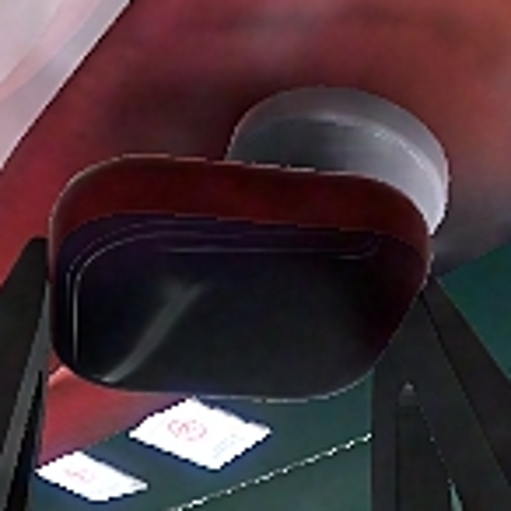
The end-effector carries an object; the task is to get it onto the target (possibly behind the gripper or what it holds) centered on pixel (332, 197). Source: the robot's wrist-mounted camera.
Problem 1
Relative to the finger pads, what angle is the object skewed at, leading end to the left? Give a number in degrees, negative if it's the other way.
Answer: 1
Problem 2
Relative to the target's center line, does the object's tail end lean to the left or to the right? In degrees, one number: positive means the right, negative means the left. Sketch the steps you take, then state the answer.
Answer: Leading end at (228, 252)
10 mm back along its center line: (230, 320)
If it were straight, that would be at (208, 319)
The difference has a component of 21.6 px to the right
At about 8.43 px/mm, that's 21.6 / 8.43 = 2.6 mm
Its tail end leans asin(2.6 / 10) = 15° that way, so its leading end points to the left
=> 15
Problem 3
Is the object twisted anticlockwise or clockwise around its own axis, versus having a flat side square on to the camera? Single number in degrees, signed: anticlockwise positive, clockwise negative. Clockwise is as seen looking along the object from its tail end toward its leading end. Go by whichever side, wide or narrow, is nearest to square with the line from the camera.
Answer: -10
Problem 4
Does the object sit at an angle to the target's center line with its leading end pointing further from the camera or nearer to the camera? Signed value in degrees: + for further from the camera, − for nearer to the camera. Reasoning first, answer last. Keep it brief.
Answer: If it were straight, the object would be seen about 55° from end-on
It's seen about 53° from end-on
Its tail end leans 55 - 53 = 2° nearer to the camera, so its leading end points further from the camera
=> 2
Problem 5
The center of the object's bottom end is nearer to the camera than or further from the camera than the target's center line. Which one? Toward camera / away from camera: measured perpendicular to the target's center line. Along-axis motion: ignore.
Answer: Further
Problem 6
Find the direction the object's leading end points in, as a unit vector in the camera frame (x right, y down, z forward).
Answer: [-0.04, -0.77, 0.64]
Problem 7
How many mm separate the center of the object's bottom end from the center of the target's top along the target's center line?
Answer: 11.5 mm
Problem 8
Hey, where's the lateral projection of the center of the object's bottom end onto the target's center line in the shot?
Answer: (316, 267)
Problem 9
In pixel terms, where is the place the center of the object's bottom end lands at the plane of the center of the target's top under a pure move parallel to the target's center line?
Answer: (248, 184)
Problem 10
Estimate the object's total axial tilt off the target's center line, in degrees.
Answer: 15°
